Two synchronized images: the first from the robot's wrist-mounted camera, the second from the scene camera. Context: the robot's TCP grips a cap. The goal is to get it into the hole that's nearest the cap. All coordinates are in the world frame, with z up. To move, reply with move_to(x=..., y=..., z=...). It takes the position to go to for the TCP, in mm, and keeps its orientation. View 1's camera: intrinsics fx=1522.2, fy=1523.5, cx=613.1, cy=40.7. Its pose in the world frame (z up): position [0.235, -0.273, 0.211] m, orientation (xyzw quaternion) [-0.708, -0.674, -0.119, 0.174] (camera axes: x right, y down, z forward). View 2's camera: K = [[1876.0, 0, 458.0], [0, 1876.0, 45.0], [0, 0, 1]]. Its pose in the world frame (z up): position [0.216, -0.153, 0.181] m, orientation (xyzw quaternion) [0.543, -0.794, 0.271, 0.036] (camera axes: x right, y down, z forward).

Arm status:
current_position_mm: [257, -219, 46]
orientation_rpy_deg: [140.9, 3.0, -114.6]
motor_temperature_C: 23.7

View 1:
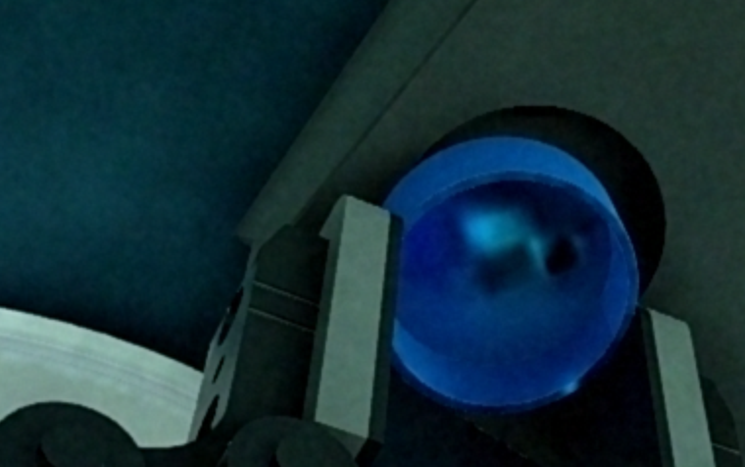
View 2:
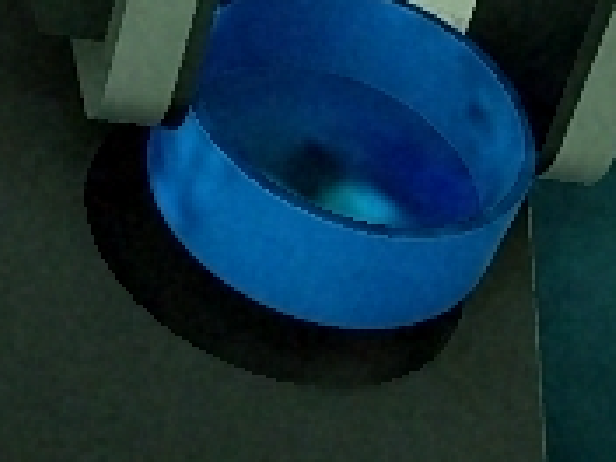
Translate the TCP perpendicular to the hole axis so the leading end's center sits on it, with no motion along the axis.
move_to(x=256, y=-215, z=48)

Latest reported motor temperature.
23.7 C
